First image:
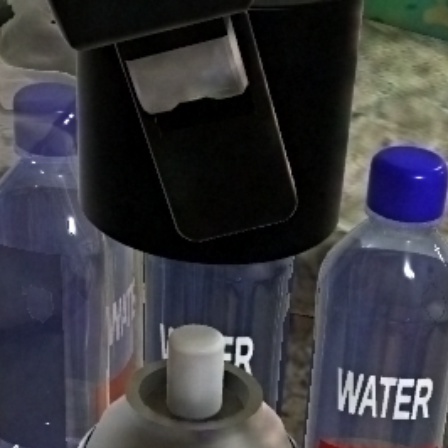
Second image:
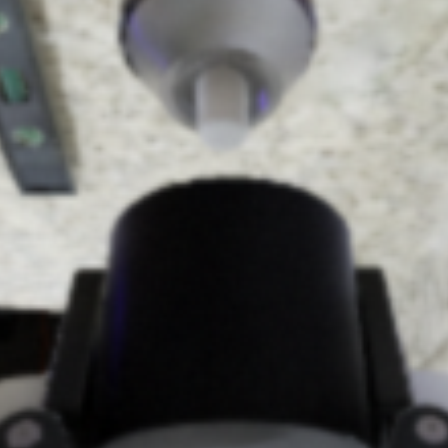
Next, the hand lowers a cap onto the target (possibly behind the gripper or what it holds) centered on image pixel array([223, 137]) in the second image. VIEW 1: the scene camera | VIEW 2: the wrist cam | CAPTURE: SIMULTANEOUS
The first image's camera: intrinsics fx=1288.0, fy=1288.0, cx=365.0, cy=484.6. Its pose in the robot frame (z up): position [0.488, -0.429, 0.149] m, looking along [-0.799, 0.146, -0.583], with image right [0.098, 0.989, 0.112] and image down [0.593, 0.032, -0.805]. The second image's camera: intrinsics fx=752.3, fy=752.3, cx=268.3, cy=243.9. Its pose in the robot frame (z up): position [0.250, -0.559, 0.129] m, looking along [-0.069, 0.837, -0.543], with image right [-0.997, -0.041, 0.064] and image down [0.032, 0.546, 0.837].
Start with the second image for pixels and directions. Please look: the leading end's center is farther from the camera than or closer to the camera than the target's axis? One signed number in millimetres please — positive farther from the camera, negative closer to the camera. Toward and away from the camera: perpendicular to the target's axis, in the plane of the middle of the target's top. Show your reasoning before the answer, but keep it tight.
The second image: leading end at x=231, y=249, target at x=223, y=137
The first image: leading end at x=210, y=202, target at x=196, y=335
Let g be the gap along the axis, d the offset away from the second image's camera, and s the offset to the right in the second image
s ≈ 0.7 mm
In the second image it looks 23.7 mm out along the axis: 0.75 g + 0.66 d = 23.7
In the first image it looks 1.7 mm across the axis (right is positive): 1.0 d - 0.03 s = 1.7
Solving: g = 30.1 mm, d = 1.7 mm
Answer: +1.7
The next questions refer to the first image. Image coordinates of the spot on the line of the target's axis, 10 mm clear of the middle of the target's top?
x=198, y=293
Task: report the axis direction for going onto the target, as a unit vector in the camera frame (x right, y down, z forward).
[-0.11, 0.80, 0.58]
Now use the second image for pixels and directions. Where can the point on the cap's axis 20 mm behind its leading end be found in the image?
x=232, y=333
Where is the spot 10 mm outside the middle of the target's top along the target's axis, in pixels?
x=224, y=170
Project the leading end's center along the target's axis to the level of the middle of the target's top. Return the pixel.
x=226, y=142
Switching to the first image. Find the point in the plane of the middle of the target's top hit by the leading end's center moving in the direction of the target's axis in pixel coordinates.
x=204, y=334
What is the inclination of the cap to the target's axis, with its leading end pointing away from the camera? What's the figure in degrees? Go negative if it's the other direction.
+2
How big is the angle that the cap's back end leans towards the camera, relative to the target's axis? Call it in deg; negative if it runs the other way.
+2
